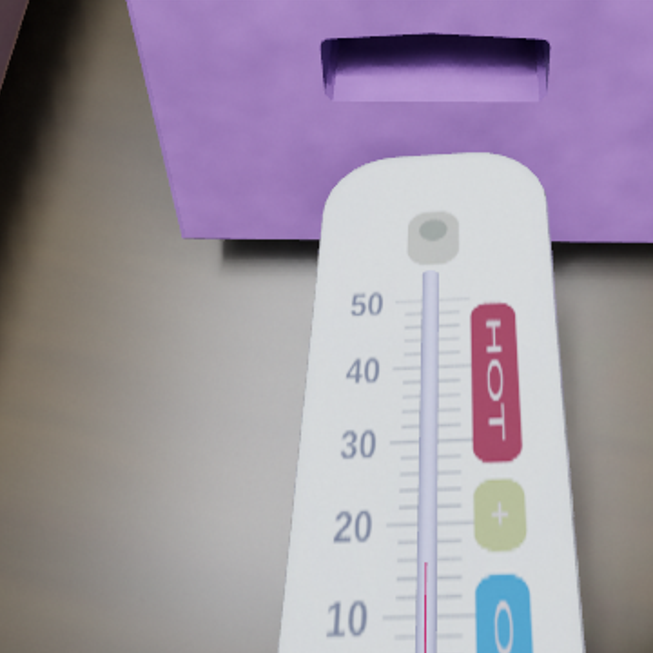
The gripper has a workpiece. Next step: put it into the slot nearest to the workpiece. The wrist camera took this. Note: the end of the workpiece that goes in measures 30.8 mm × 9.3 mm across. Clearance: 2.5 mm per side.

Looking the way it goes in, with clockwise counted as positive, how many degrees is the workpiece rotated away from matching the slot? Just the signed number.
-5

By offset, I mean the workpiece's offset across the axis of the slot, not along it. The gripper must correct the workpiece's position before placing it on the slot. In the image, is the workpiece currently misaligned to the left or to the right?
To the right

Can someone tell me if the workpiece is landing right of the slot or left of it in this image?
It's landing right of it.
